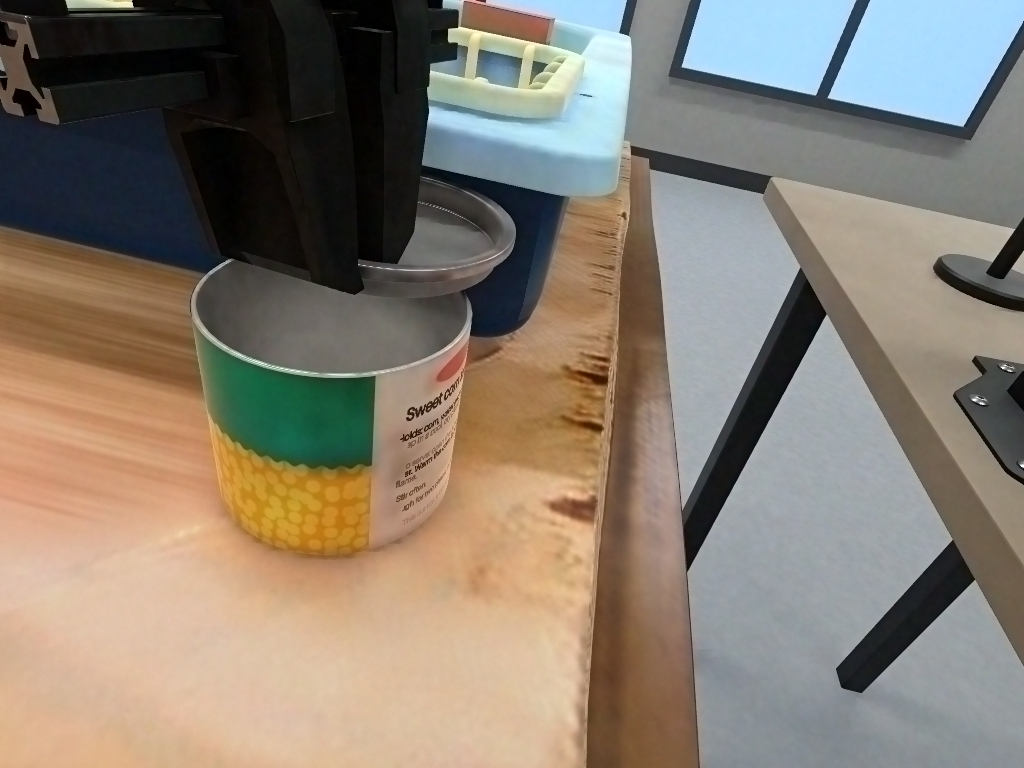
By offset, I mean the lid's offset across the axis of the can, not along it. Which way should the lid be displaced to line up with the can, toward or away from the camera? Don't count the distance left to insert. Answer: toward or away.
toward
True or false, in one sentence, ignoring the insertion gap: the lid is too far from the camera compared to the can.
True, it is too far from the camera.
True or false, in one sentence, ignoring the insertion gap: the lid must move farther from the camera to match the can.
False, it must not move farther from the camera.
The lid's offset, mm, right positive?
11.1 mm
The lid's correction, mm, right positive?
-11.1 mm
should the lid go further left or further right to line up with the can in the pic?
further left
